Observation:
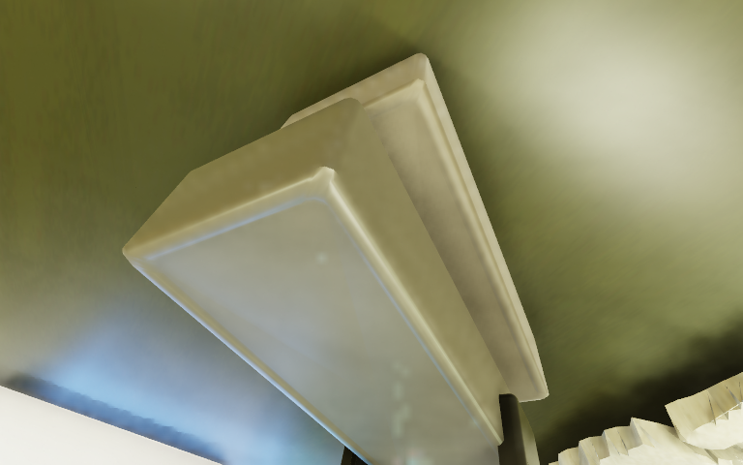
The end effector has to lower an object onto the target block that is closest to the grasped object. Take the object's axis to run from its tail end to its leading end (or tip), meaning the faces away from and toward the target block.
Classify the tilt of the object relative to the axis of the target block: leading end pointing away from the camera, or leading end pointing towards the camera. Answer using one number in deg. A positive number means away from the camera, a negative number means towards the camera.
-4

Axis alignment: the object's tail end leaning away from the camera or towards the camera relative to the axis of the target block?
Away

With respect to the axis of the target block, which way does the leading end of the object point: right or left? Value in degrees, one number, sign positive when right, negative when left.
-1

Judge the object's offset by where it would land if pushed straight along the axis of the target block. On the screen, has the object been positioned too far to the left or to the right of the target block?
It has been positioned too far to the left.

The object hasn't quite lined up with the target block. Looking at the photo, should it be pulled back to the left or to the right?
It should be pulled back to the right.

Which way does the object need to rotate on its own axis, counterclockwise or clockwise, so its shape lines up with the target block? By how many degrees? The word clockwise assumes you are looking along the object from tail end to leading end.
0°
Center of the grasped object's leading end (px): (389, 314)
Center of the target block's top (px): (431, 300)
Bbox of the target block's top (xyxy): [253, 75, 551, 415]
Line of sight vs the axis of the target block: 46°
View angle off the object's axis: 53°

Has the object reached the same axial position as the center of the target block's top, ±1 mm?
No
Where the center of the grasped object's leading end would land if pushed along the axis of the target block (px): (391, 296)
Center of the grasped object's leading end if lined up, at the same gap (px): (431, 319)
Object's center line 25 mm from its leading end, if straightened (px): (380, 390)
